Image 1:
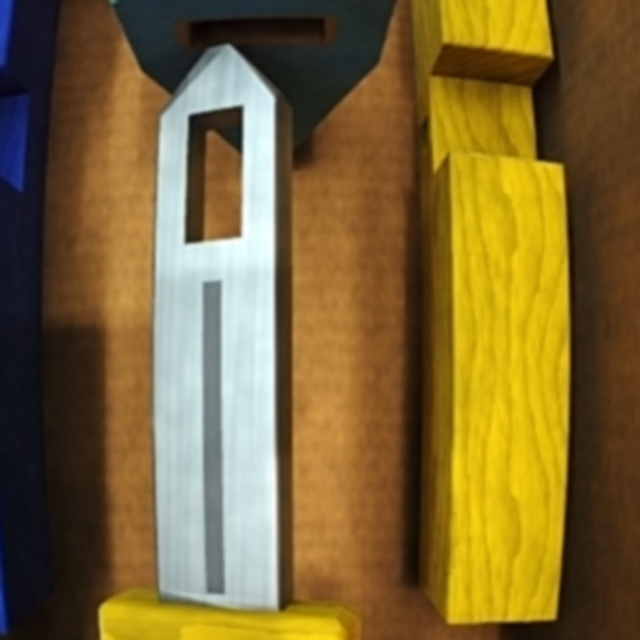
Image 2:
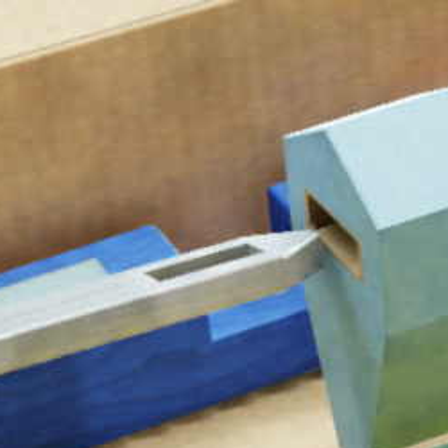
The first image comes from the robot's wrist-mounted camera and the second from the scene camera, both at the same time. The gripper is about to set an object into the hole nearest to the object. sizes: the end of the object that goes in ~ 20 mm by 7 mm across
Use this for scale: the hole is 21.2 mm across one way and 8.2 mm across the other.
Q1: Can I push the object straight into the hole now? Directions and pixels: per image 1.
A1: No. Twist the object 17° clockwise, as seen from its rear end. Shift the object 4.6 mm right and 5.3 mm toward the camera. Then guide it straight in.
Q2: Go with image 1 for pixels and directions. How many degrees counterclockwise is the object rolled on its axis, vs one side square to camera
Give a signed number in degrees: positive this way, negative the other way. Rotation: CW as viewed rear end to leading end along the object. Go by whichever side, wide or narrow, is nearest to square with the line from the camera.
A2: 22
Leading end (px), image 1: (226, 52)
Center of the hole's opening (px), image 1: (256, 31)
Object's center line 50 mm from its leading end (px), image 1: (221, 352)
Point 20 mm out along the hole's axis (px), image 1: (255, 144)
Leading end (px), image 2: (319, 247)
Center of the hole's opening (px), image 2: (333, 235)
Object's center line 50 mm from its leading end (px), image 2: (74, 318)
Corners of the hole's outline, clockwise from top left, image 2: (307, 192), (357, 241), (360, 279), (310, 228)
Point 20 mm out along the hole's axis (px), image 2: (237, 266)
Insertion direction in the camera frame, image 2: [0.90, -0.31, 0.32]
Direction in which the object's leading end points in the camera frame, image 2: [0.90, -0.27, 0.33]
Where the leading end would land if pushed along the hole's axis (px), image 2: (324, 246)
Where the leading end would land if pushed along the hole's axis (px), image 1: (226, 47)
